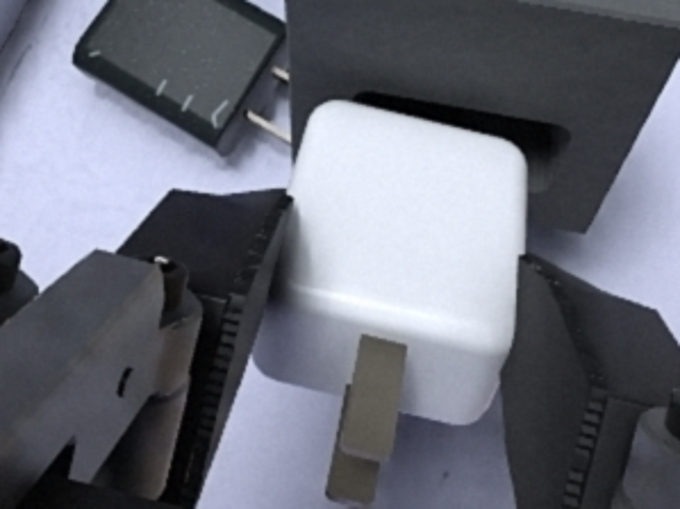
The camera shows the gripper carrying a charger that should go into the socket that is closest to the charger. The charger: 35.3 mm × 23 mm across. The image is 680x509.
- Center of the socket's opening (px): (455, 144)
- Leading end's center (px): (411, 158)
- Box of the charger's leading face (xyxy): [309, 89, 521, 221]
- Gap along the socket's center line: 7.0 mm
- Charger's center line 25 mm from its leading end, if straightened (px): (385, 306)
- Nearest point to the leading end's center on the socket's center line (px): (450, 180)
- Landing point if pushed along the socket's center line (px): (417, 122)
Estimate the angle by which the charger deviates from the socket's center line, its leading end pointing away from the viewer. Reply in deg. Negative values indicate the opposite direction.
15
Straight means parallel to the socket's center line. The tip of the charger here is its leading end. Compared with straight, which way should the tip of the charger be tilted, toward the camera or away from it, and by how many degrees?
Toward the camera, 15°
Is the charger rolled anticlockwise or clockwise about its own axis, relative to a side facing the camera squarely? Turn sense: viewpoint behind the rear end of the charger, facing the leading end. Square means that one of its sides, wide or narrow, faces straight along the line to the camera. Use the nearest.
Clockwise
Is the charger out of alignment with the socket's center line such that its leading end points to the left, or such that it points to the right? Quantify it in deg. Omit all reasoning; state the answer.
1° left
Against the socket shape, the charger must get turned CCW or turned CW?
CCW
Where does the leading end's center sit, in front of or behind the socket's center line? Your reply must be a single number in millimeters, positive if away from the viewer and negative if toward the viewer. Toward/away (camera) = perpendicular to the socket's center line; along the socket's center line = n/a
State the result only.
-5.2
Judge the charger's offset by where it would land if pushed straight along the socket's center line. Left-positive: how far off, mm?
7.0 mm
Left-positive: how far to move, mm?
-7.0 mm
